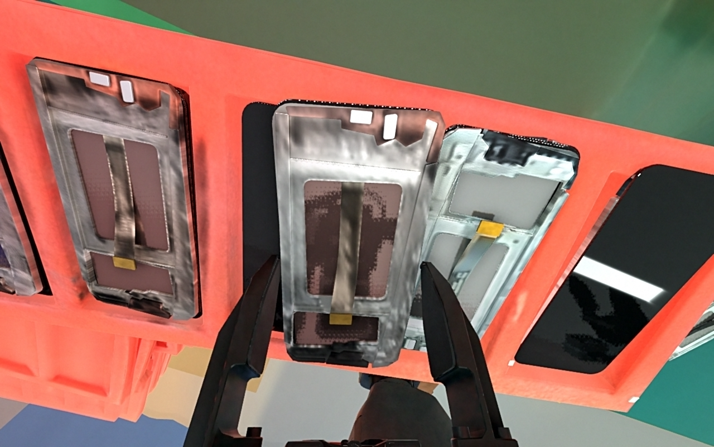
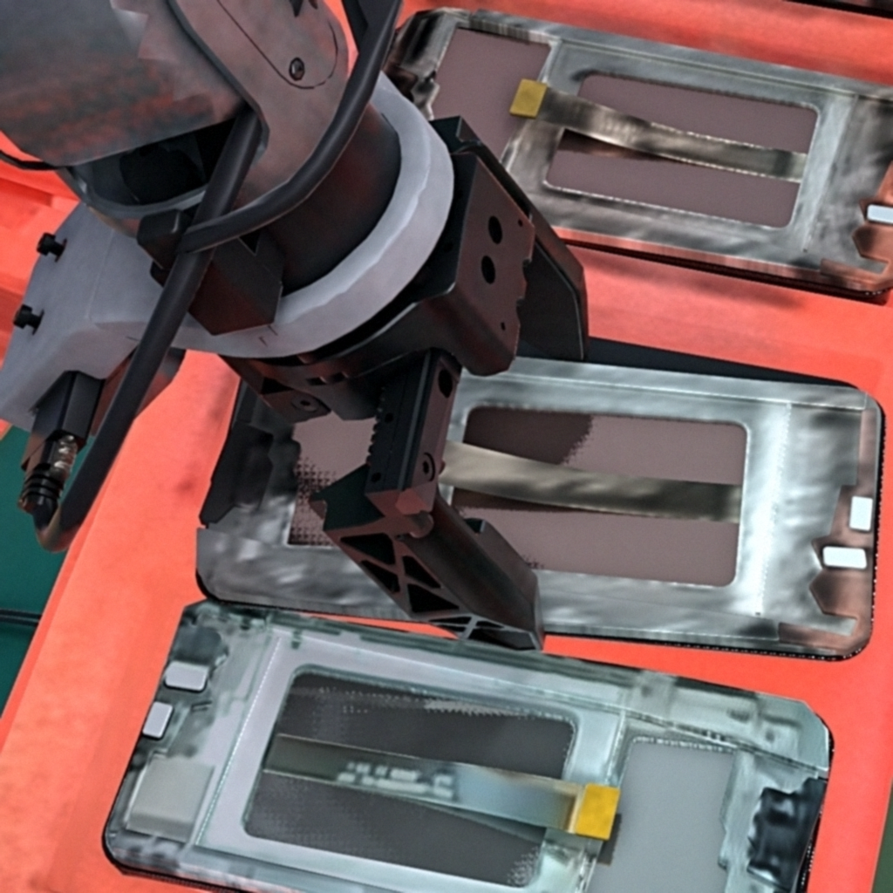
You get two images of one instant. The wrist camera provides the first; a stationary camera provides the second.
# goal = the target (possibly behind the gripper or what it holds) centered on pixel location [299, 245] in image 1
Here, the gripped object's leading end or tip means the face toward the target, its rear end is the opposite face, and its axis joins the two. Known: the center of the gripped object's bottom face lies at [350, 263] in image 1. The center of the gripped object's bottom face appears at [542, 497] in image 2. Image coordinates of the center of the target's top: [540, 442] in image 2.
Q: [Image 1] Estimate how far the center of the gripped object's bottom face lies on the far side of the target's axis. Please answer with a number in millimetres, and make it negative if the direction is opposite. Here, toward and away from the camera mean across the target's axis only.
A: -13.2

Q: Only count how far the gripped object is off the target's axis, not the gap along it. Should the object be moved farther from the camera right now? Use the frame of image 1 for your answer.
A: Yes

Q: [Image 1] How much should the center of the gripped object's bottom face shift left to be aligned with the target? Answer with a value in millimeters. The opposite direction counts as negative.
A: +31.1

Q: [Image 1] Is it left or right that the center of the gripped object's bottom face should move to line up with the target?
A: Left

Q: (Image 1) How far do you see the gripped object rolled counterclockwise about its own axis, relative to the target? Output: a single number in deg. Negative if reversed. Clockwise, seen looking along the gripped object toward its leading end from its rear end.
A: +6

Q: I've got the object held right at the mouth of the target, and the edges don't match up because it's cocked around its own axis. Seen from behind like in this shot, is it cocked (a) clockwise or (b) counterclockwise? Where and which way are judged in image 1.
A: b

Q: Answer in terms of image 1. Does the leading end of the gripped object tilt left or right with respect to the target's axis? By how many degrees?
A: Left, 5°

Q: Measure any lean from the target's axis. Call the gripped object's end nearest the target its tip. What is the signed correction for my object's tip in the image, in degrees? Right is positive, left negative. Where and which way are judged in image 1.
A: 5°

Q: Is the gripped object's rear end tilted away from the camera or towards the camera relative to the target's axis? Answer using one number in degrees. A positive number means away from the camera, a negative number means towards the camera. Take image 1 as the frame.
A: 0

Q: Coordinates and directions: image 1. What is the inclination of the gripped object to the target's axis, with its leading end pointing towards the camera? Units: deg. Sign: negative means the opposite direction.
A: 0
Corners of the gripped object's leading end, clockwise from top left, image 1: [270, 96], [450, 110], [396, 360], [287, 358]
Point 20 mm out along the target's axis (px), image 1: [291, 263]
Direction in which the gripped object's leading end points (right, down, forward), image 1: [-0.03, -0.45, 0.89]
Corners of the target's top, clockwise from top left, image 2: [287, 280], [877, 384], [826, 623], [199, 500]
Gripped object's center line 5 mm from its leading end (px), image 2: [541, 487]
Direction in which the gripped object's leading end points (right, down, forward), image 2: [0.09, 0.53, 0.84]
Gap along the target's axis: 23.5 mm
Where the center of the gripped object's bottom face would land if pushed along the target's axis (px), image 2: [545, 552]
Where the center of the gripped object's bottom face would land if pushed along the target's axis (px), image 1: [352, 242]
